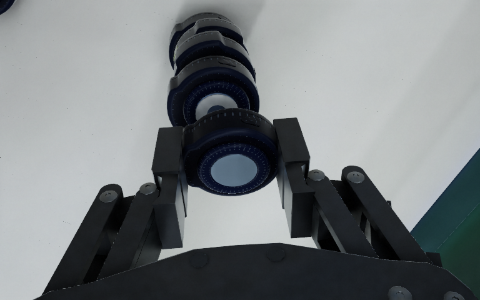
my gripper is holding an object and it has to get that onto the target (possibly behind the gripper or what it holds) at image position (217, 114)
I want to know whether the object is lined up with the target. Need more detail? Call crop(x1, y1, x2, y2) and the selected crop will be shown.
crop(160, 50, 330, 220)
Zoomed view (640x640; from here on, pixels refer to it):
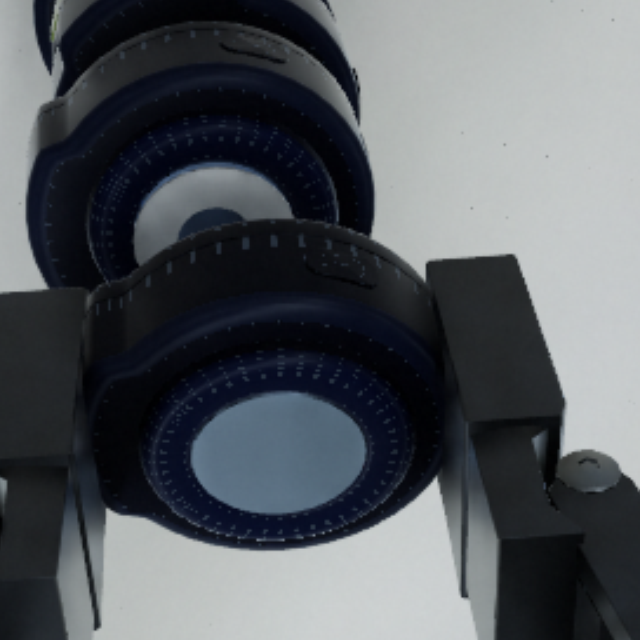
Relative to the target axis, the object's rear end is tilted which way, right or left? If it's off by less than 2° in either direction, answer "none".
Left
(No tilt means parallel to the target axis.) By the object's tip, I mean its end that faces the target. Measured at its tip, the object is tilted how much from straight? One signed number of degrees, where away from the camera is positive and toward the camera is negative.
-9°
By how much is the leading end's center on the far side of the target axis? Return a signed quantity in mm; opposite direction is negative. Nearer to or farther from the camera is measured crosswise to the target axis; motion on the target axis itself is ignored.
+5.2
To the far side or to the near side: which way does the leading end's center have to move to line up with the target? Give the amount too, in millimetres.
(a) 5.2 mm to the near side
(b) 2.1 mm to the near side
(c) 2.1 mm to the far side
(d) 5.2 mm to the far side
a
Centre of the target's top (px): x=215, y=241
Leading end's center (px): x=259, y=351
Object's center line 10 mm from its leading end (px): x=266, y=437
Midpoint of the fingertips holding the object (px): x=262, y=378
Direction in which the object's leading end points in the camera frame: [-0.07, -0.70, 0.71]
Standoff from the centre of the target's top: 10.0 mm
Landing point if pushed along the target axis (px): x=248, y=287
